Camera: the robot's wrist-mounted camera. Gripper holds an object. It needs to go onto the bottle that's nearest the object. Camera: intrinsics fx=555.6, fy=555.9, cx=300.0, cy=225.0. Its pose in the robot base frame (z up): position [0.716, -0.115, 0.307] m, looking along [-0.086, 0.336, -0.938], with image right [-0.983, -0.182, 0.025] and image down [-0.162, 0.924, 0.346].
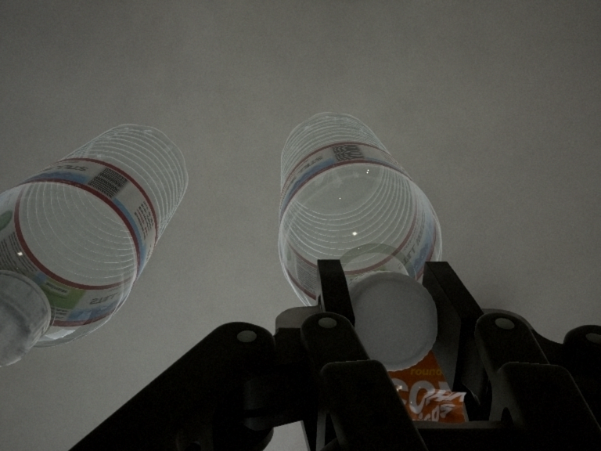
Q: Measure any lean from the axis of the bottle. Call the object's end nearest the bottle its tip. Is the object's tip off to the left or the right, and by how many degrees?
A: The left, 8°
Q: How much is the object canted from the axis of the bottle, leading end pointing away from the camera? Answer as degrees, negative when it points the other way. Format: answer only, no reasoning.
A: 23
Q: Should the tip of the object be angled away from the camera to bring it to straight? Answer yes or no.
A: no
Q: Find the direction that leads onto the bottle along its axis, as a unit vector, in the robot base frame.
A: [0.00, 0.00, -1.00]
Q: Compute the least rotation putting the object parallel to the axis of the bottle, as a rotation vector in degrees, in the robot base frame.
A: [-24, -4, 0]
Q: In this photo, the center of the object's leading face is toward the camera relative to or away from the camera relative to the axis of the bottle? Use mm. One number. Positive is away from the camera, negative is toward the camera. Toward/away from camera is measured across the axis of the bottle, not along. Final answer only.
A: 0.2
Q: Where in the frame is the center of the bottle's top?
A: (373, 285)
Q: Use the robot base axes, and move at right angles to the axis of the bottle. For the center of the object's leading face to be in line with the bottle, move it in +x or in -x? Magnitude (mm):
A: -x, 0.4 mm
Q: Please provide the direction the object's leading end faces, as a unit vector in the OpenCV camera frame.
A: [-0.03, 0.08, 1.00]
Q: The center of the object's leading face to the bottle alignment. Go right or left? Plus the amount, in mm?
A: Right, 0.6 mm
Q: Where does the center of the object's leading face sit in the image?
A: (381, 317)
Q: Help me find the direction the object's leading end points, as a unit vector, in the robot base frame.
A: [-0.07, 0.41, -0.91]
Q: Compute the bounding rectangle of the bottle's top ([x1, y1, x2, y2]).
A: [329, 244, 416, 323]
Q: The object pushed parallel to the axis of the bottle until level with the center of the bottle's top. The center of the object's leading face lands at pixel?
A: (371, 286)
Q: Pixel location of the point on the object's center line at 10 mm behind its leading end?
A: (387, 320)
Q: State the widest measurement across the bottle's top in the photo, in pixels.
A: 88 px
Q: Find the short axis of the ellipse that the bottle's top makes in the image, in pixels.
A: 78 px
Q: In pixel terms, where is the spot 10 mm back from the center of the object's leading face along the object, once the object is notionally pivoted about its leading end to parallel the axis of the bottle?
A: (387, 334)
